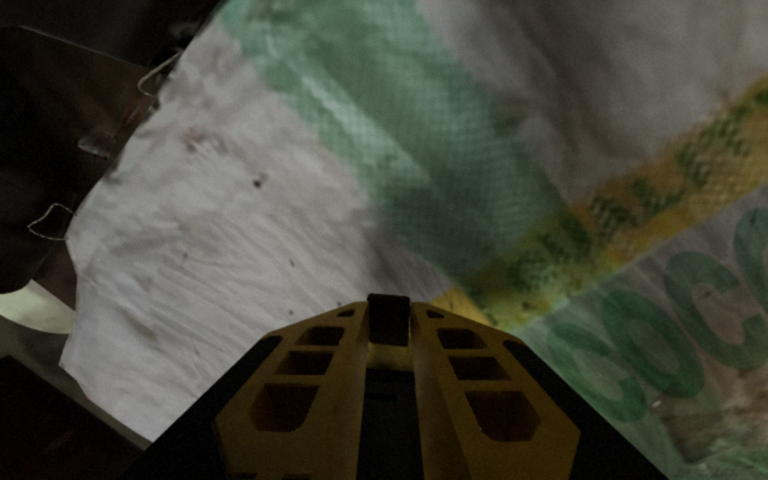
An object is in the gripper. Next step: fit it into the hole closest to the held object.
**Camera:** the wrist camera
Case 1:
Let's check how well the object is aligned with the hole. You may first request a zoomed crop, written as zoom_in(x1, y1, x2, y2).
zoom_in(300, 250, 470, 420)
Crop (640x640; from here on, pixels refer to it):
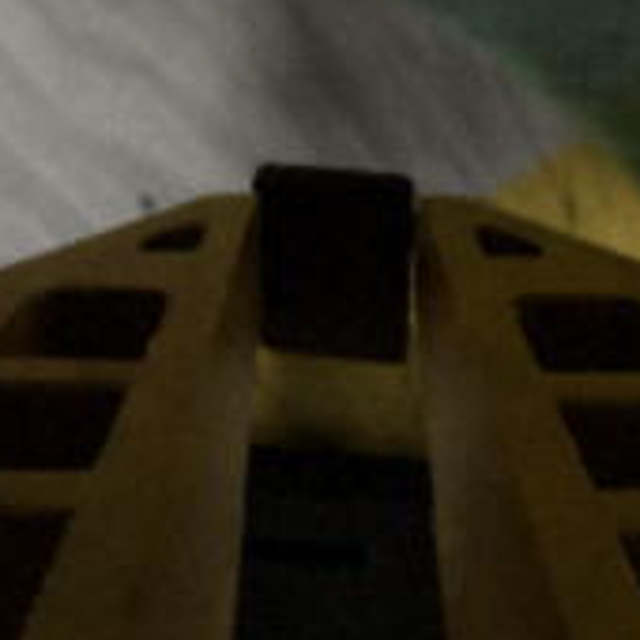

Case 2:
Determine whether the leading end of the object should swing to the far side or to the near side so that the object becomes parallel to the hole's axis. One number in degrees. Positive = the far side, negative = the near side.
5

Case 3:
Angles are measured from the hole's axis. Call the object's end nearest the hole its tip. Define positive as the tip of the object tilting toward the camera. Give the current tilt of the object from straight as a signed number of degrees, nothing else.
5

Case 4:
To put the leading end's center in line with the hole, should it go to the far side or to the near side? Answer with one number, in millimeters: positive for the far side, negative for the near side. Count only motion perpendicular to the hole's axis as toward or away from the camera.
-4.4

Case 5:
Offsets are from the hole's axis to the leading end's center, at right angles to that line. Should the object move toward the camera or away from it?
toward

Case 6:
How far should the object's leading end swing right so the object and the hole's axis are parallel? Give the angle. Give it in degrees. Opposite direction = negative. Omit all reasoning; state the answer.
0

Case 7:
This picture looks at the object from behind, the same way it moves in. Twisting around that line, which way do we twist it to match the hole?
Counterclockwise.

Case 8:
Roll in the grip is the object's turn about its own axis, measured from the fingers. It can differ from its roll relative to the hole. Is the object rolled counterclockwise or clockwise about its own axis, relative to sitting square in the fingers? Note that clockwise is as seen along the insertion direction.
Clockwise

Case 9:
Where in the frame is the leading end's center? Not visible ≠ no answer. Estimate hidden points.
[333, 352]

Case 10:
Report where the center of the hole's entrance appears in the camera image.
[297, 552]

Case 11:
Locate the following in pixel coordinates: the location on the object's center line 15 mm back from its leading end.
[333, 245]

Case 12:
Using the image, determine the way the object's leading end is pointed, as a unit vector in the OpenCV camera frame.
[0.01, 0.91, 0.42]

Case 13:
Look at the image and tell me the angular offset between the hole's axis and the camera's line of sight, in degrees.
27

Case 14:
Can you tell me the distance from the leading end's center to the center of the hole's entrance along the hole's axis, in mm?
31.6

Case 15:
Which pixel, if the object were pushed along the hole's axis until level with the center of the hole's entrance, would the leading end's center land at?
[332, 514]
